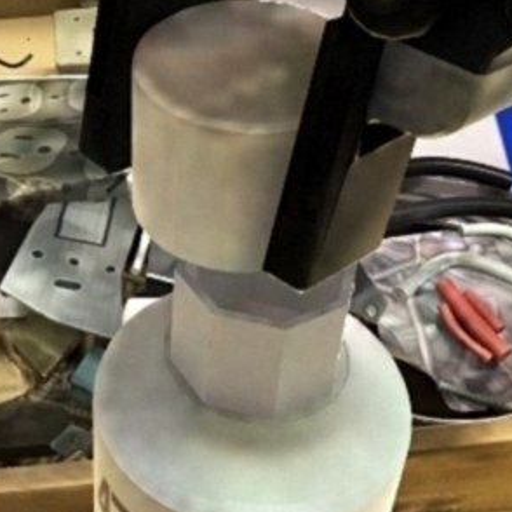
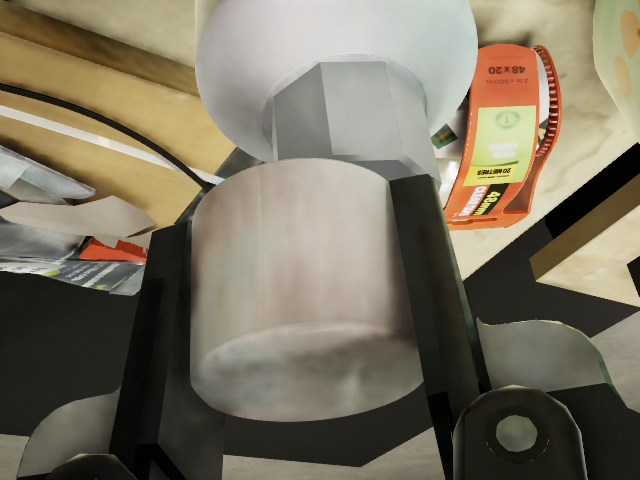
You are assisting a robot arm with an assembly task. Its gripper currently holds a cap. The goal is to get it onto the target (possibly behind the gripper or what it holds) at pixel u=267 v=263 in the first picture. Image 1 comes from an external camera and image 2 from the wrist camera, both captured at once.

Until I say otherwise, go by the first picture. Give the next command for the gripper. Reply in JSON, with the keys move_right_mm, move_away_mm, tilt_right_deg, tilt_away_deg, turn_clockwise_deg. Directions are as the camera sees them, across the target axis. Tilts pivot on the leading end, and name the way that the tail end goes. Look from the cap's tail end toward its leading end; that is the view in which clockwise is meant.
{"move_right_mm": 5.1, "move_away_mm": -8.6, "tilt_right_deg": 1, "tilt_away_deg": 0, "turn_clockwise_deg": 0}
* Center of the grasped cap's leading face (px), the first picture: (239,200)
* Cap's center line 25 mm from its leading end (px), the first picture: (250,60)
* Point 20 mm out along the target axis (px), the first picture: (280,155)
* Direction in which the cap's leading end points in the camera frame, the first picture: [0.05, 0.76, 0.65]
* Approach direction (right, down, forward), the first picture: [0.03, 0.76, 0.65]
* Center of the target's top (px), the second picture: (358,206)
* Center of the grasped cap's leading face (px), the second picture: (299,224)
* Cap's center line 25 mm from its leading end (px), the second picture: (312,378)
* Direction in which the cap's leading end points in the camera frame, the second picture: [-0.09, -0.83, 0.54]
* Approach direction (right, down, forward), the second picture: [-0.10, -0.83, 0.55]
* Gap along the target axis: 4.1 mm
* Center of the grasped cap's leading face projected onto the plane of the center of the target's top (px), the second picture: (297,203)
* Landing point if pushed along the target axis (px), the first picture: (237,221)
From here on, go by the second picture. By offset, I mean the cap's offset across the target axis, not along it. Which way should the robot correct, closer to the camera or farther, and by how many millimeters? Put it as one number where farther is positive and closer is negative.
+2.8 mm
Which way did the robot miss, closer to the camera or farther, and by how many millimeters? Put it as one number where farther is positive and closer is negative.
-2.8 mm
